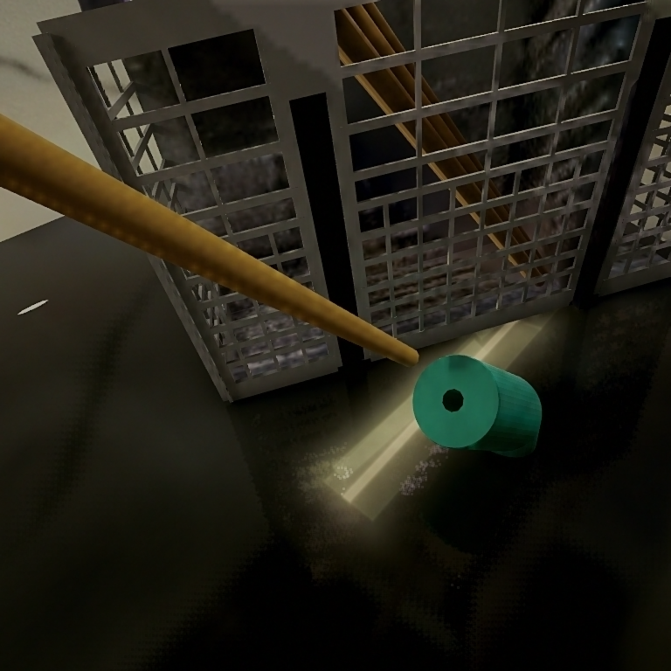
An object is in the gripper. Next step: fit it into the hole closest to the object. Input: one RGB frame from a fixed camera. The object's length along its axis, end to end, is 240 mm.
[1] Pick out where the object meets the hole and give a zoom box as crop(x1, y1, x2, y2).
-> crop(340, 280, 500, 440)
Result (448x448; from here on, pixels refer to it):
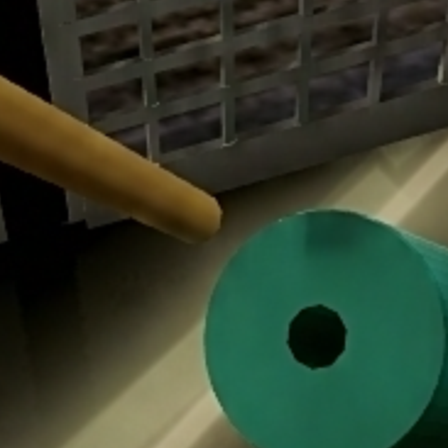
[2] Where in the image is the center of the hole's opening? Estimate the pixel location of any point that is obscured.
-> (316, 336)
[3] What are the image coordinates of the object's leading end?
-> (202, 221)
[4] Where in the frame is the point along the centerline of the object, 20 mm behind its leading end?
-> (85, 162)
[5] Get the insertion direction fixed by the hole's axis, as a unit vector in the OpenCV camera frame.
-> [0.64, 0.21, 0.74]
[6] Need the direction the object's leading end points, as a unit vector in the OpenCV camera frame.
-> [0.58, 0.27, 0.77]
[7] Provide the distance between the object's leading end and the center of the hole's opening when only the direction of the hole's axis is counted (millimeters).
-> 14
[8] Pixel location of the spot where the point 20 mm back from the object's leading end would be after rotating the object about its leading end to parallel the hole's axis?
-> (69, 177)
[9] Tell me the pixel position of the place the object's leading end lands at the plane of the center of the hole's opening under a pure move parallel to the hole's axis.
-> (278, 245)
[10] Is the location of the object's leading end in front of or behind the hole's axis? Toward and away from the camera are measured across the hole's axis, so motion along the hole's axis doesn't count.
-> Behind
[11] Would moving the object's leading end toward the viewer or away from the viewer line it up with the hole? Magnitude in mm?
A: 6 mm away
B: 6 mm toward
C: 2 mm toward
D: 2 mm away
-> B
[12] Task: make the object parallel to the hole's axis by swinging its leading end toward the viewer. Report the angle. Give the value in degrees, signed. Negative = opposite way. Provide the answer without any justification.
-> 3
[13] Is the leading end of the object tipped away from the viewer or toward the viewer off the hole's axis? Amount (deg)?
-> 3° away
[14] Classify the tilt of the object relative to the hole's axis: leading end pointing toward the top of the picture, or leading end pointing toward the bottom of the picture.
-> Down
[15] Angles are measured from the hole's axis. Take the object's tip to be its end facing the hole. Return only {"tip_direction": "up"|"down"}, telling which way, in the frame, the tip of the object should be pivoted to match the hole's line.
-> {"tip_direction": "up"}
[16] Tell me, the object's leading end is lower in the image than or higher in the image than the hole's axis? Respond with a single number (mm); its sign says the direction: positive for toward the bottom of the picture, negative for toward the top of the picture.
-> -7
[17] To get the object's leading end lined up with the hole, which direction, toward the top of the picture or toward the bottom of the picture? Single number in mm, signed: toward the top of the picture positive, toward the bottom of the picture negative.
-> -7
